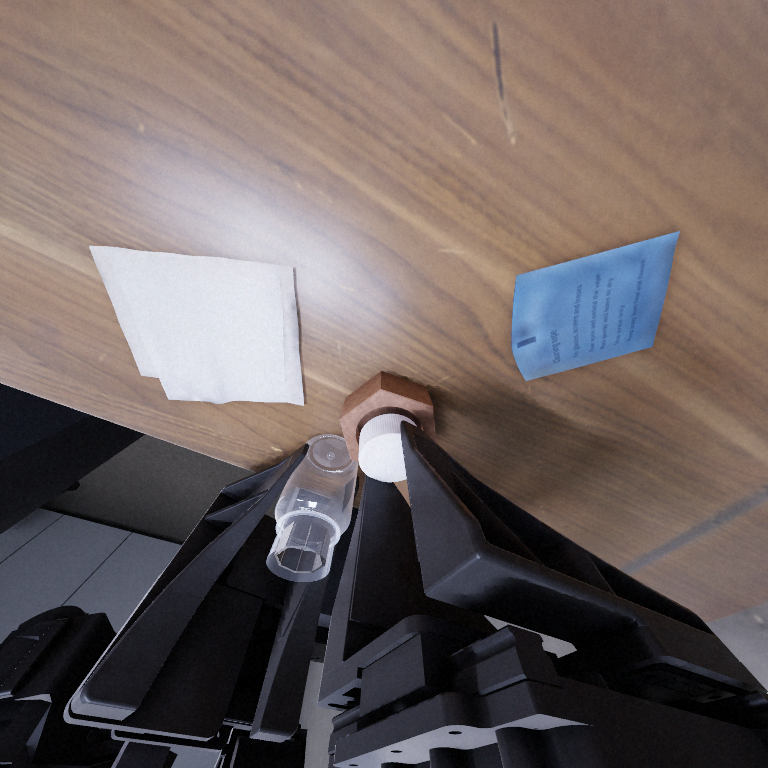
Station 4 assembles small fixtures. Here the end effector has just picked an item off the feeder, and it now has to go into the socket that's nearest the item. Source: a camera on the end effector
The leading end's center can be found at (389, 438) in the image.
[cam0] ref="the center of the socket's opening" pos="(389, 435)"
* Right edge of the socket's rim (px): (423, 434)
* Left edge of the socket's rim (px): (355, 436)
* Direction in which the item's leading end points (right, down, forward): [-0.05, -0.47, 0.88]
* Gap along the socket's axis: 2.6 mm
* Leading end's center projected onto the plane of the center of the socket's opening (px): (389, 435)
